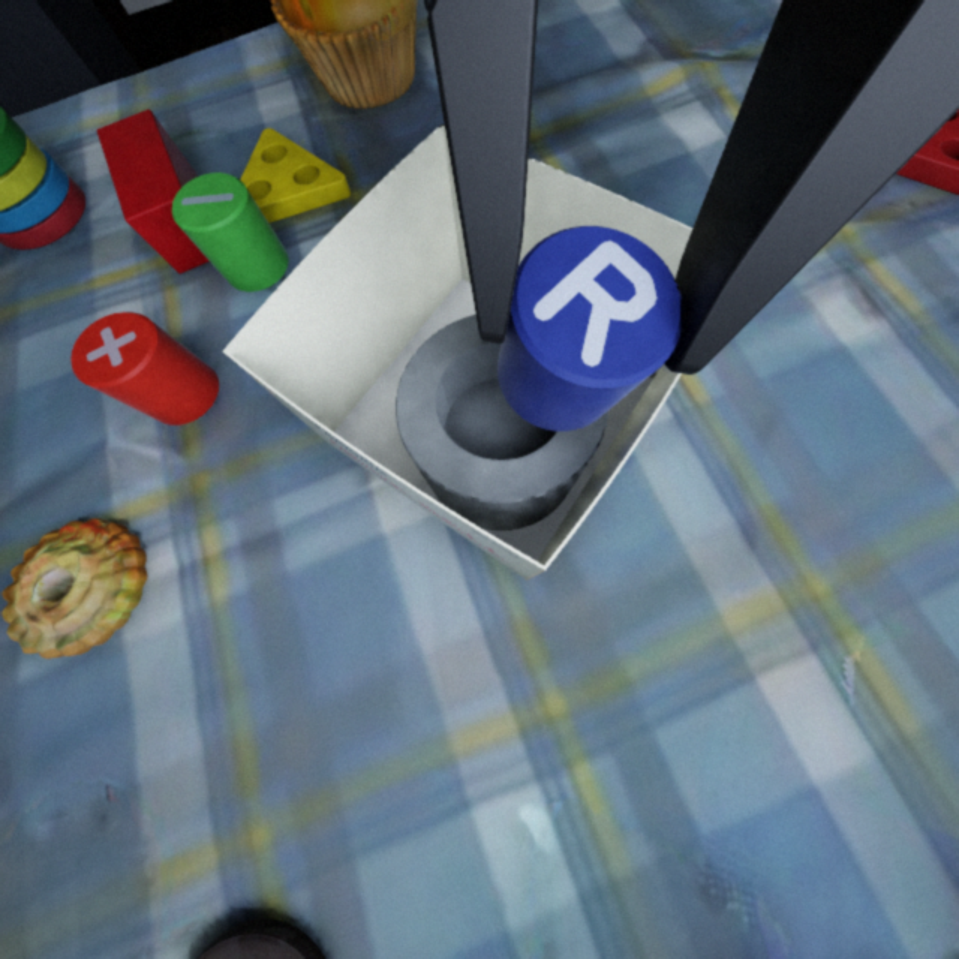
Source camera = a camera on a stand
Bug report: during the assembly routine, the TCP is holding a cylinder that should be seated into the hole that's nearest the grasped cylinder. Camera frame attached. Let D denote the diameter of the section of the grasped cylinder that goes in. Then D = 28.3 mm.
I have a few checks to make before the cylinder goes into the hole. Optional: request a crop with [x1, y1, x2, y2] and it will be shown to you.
[340, 220, 800, 680]
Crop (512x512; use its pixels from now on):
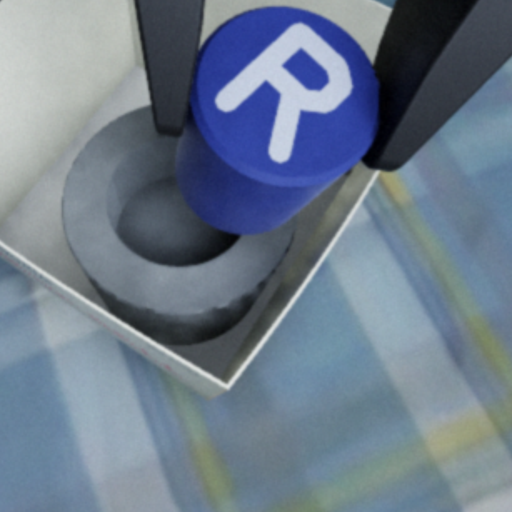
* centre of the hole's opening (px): x=178, y=198
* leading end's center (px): x=241, y=170
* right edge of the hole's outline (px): x=252, y=206
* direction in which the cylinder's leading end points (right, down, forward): [-0.04, 0.13, 0.99]
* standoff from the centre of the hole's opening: 6 mm
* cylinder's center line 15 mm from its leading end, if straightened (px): x=253, y=124
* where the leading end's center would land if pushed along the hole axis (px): x=238, y=184

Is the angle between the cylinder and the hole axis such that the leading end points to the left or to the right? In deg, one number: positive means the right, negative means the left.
-7

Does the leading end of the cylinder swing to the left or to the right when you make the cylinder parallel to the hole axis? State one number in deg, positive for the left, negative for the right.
-7

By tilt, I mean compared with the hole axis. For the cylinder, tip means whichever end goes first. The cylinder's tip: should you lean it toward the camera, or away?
toward

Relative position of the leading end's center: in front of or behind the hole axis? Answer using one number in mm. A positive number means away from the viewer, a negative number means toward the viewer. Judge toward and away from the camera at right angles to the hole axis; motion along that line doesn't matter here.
5
